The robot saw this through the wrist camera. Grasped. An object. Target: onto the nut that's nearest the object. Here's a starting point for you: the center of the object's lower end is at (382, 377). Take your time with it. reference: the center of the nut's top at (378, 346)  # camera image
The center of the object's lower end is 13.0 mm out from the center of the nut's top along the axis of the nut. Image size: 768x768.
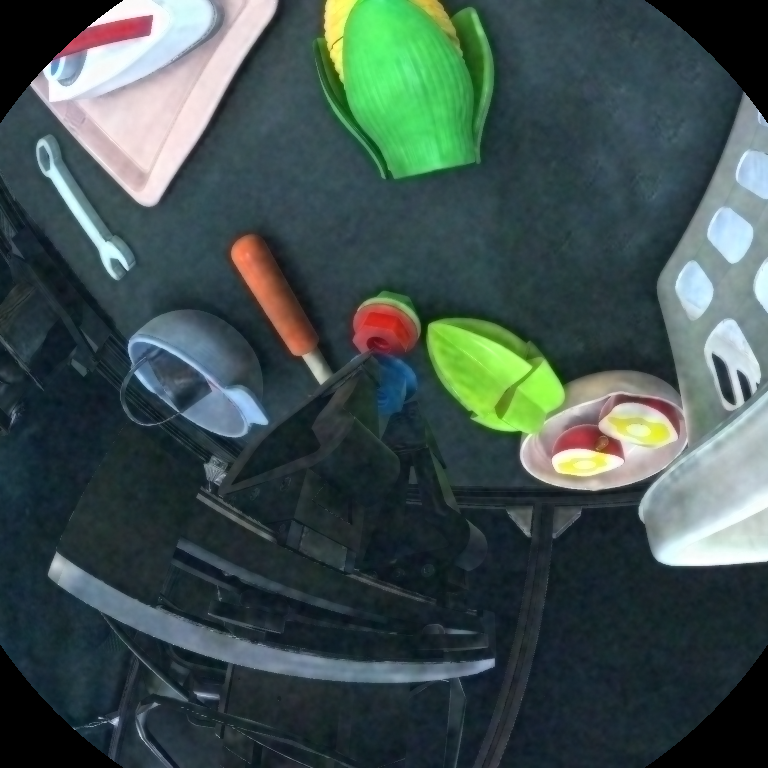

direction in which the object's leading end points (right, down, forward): [0.25, -0.73, 0.64]
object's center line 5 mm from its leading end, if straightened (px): (379, 385)
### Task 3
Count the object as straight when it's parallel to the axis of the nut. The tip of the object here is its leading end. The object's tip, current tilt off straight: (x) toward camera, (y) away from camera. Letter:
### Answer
y
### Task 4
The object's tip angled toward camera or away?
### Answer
away
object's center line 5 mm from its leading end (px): (379, 385)
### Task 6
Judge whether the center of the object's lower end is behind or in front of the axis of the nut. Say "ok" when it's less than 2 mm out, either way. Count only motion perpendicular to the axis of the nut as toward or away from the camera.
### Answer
behind
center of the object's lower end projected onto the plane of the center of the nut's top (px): (389, 358)
